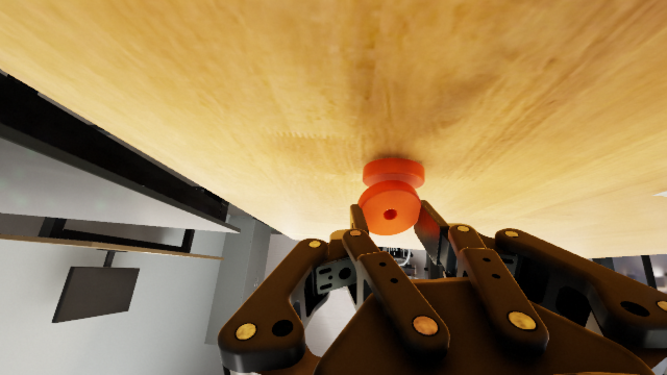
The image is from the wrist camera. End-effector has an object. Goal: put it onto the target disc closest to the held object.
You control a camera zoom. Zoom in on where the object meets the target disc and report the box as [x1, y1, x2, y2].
[320, 130, 440, 250]
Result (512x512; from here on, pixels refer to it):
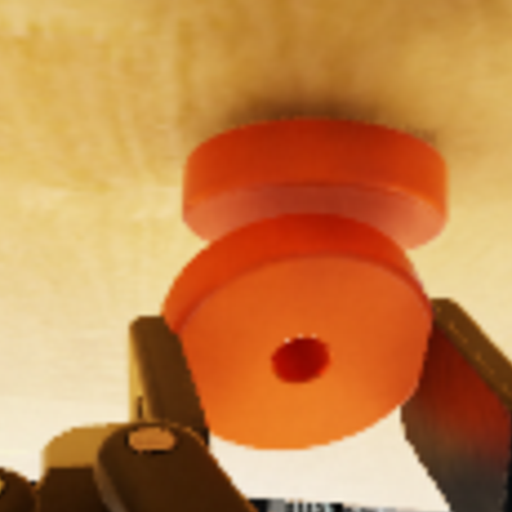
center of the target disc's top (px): [311, 228]
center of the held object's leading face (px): [287, 315]
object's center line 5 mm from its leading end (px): [294, 338]
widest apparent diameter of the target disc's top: 266 px
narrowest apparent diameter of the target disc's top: 82 px
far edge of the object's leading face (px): [304, 405]
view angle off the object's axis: 42 degrees
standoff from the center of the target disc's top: 13 mm
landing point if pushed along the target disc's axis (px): [290, 232]
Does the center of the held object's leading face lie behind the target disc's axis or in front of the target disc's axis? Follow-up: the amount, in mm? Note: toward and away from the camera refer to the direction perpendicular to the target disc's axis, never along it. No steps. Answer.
behind, 2 mm
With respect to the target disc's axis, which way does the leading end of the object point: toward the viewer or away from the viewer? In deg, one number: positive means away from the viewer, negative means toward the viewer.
35
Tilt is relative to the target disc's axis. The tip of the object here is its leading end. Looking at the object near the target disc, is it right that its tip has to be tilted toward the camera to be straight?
Yes
